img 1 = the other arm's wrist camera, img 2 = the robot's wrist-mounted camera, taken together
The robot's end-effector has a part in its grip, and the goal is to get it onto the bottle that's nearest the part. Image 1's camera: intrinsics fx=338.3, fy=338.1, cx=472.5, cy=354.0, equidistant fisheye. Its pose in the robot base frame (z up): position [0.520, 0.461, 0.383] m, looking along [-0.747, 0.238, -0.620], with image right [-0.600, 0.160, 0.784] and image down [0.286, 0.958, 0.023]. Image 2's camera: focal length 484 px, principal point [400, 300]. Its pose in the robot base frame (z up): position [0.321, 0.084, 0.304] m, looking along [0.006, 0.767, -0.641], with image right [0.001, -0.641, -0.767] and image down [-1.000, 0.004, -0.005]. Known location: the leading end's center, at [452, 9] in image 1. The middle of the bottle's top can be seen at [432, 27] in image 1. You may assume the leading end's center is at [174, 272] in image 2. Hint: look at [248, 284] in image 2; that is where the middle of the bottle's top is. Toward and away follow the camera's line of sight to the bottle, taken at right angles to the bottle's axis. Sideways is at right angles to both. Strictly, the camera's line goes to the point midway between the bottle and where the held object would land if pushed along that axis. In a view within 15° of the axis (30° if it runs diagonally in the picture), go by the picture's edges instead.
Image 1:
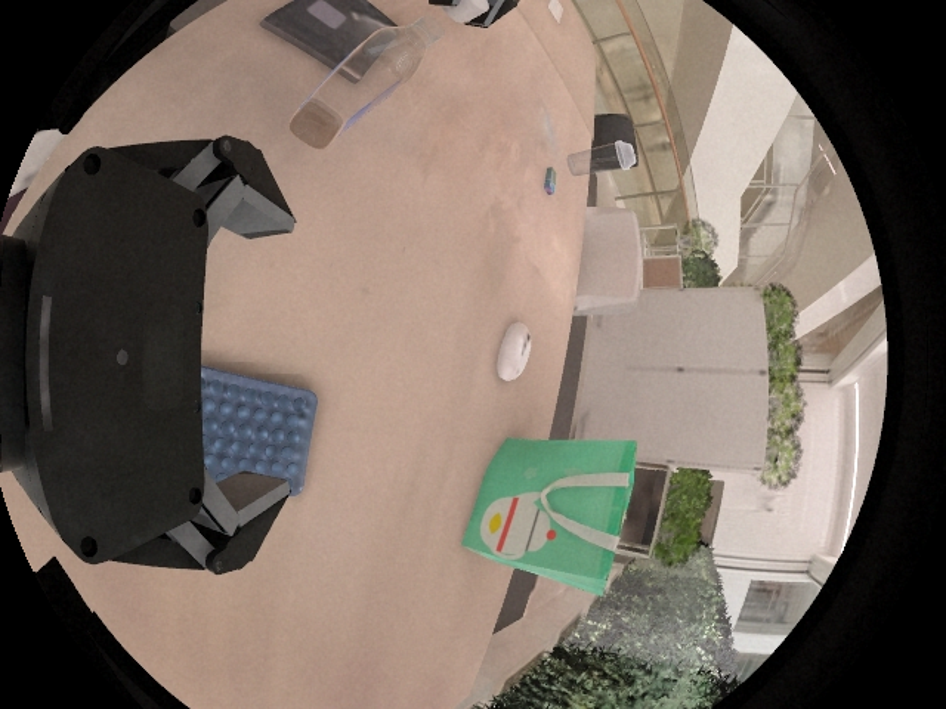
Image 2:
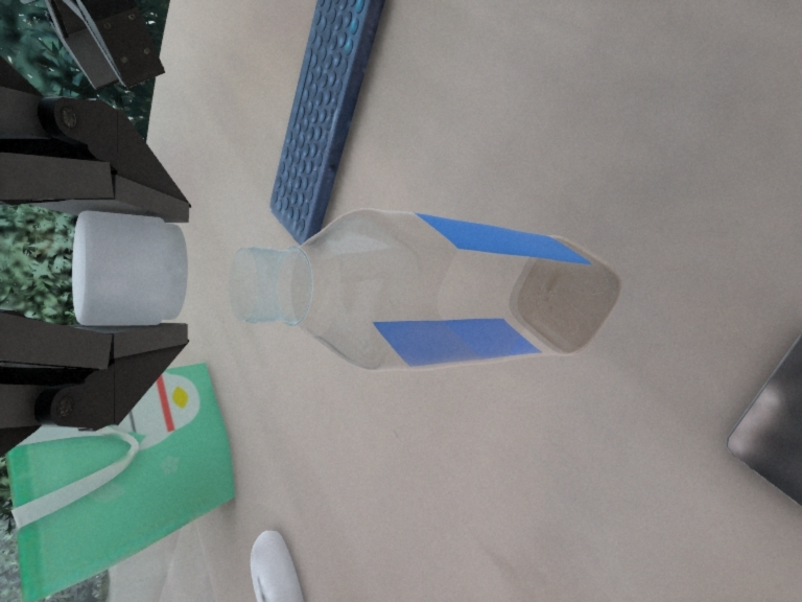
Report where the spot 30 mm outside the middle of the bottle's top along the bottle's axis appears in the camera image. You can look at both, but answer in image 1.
[460, 9]
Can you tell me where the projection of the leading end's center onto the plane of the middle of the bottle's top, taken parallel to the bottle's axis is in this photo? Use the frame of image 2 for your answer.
[251, 275]
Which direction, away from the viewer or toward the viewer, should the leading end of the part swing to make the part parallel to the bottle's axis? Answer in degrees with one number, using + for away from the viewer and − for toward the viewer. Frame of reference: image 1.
0
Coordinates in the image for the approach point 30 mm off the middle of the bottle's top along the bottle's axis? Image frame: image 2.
[152, 282]
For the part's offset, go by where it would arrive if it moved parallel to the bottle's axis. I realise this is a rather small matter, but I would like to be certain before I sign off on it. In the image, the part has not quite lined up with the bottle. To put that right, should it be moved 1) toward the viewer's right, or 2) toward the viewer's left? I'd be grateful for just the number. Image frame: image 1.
1
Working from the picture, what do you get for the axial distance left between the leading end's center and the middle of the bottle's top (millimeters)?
24.4
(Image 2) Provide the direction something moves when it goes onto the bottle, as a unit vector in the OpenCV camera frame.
[0.77, 0.00, 0.64]
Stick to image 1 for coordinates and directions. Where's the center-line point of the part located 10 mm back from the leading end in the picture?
[462, 3]
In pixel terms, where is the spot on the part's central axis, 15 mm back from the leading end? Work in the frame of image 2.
[118, 269]
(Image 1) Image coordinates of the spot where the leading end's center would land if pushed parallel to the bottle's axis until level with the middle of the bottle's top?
[429, 24]
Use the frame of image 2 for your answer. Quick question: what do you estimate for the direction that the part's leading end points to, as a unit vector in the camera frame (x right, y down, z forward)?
[0.77, 0.01, 0.64]
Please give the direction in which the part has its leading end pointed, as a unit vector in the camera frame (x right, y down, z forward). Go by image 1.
[-0.78, -0.03, 0.62]
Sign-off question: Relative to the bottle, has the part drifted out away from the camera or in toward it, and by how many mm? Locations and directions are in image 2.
In toward the camera, 2.0 mm
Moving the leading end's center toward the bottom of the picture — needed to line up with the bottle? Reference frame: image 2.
Yes
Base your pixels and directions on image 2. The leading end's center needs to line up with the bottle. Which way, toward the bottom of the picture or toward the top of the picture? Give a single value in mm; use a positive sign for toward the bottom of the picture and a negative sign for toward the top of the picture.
3.3
